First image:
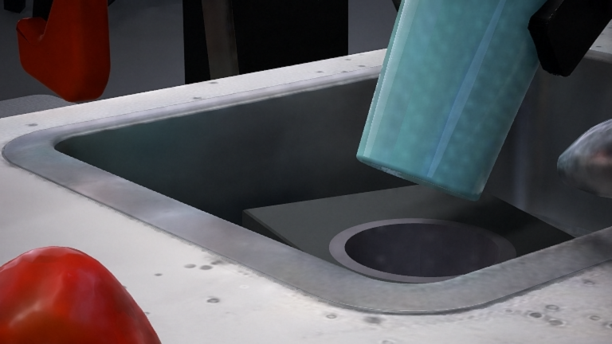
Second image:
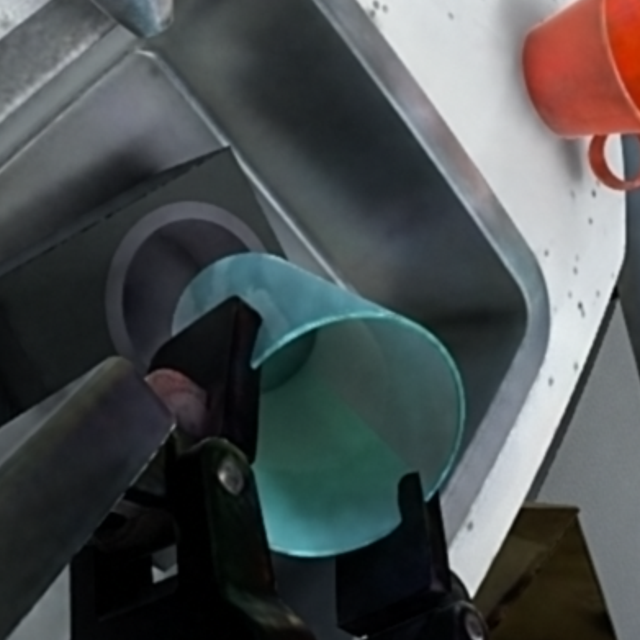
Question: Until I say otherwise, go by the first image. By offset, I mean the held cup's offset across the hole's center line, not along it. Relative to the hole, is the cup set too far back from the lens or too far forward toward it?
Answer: Too far back from the lens, 7 mm.
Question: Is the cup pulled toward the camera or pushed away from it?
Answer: pushed
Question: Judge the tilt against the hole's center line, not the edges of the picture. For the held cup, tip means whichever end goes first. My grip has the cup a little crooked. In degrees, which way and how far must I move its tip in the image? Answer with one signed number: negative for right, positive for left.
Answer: -18°
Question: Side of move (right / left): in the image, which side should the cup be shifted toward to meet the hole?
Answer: Right
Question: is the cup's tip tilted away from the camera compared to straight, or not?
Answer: no
